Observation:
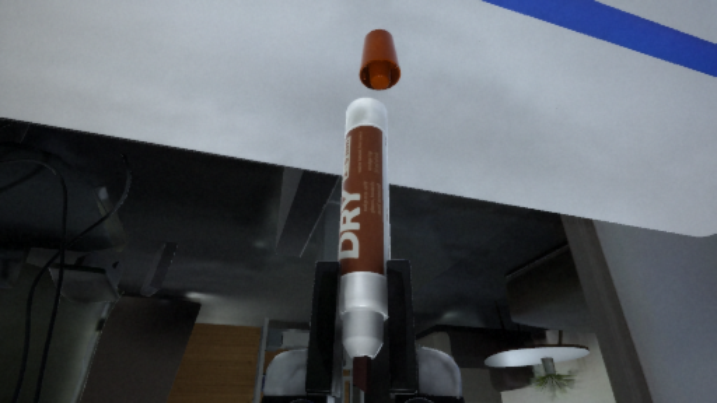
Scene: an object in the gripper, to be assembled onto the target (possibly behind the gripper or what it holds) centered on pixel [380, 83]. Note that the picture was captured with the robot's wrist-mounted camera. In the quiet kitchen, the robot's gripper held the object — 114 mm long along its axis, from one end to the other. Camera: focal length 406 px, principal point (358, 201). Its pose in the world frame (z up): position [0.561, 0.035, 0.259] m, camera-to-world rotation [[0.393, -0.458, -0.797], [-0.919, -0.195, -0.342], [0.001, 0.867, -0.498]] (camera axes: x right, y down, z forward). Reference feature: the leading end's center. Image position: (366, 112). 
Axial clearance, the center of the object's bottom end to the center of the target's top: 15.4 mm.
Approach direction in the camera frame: [0.00, -0.87, 0.50]
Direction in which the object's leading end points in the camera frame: [0.02, -0.81, 0.59]
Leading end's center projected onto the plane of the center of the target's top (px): (366, 87)
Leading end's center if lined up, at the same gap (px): (381, 108)
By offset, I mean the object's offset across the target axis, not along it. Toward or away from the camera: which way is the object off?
Away from the camera
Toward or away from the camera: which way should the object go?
Toward the camera
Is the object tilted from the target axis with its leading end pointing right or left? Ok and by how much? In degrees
Right, 1°
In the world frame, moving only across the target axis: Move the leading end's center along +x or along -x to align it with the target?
+x
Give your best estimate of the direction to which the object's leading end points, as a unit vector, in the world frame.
[-0.09, -0.07, -0.99]
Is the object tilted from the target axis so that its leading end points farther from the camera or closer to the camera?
Farther
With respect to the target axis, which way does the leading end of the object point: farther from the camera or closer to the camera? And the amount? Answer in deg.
Farther, 6°
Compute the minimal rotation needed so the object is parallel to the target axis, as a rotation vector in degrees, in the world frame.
[4, -5, 0]
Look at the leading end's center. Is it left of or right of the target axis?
Left
